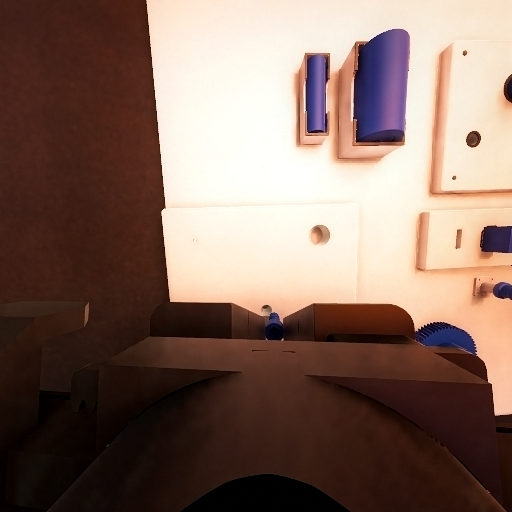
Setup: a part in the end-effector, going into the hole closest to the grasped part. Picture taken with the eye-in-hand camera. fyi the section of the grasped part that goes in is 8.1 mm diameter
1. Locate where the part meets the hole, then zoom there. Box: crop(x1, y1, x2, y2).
crop(230, 270, 330, 370)
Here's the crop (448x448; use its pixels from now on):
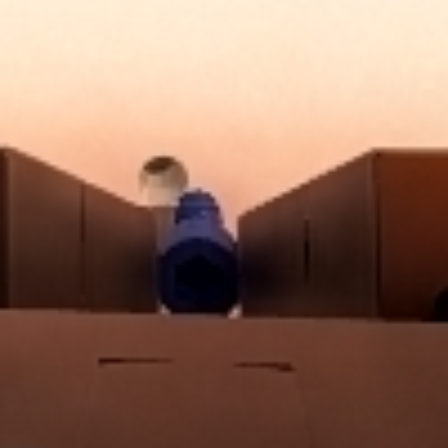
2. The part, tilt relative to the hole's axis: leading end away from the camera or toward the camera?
Away
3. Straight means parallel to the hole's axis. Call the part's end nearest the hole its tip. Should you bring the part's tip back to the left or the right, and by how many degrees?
The left, 6.5°
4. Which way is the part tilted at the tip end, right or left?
Right
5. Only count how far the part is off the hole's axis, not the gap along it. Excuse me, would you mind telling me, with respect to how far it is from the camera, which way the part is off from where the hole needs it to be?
Too far from the camera
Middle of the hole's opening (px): (162, 180)
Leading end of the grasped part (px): (198, 212)
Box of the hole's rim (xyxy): [138, 156, 187, 204]
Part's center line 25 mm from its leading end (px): (198, 271)
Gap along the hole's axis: 0.0037 m
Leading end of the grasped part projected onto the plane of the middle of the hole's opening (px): (195, 203)
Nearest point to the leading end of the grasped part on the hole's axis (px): (165, 189)
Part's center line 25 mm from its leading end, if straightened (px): (225, 290)
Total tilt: 11.0 deg
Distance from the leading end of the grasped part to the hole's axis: 0.0073 m
